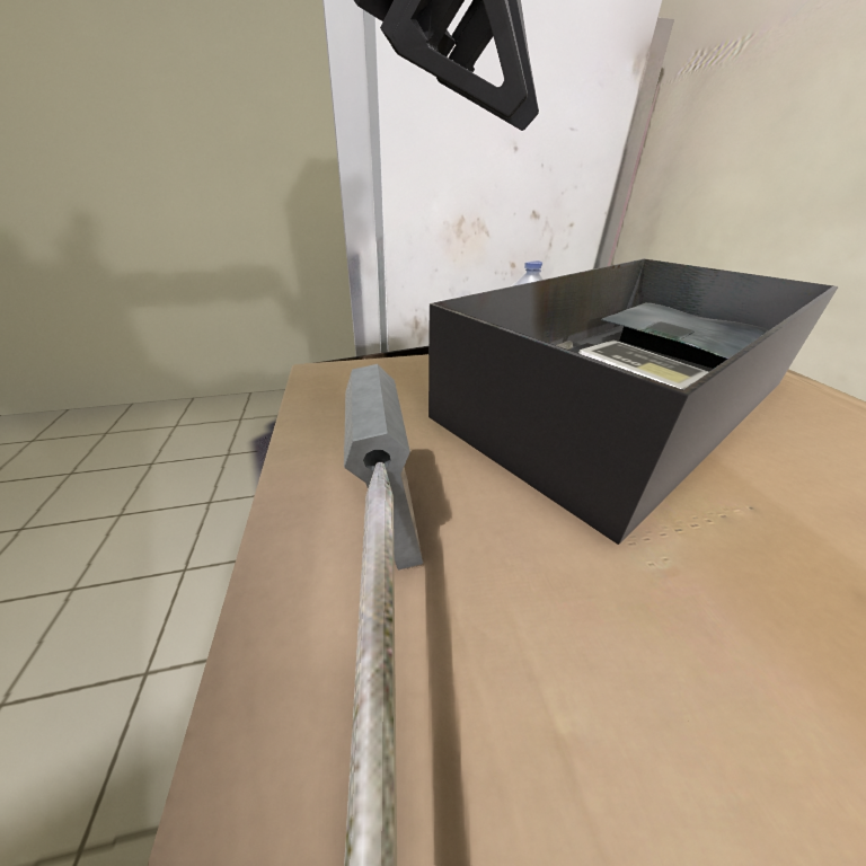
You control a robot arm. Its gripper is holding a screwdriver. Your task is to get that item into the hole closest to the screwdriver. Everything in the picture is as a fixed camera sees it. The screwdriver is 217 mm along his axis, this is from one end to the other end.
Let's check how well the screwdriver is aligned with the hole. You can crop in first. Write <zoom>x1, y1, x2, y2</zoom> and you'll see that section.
<zoom>320, 410, 480, 570</zoom>
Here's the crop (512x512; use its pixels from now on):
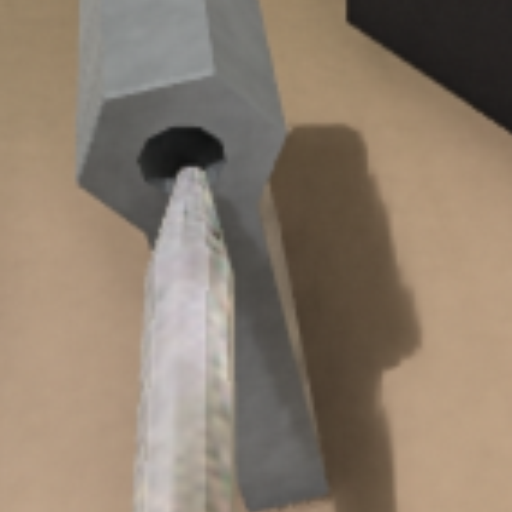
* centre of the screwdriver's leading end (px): (192, 176)
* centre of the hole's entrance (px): (182, 160)
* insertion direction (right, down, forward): [-0.18, -0.56, 0.81]
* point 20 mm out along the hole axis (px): (203, 379)
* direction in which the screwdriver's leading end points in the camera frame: [-0.09, -0.67, 0.74]
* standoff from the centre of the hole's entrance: 1.7 mm
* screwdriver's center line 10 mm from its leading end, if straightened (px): (202, 277)
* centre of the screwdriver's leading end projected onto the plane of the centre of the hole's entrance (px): (190, 161)

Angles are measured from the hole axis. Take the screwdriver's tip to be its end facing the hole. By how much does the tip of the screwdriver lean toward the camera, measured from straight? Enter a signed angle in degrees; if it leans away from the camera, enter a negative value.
8°

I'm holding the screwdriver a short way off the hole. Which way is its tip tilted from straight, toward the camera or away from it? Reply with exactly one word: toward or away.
toward

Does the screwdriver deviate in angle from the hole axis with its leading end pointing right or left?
right
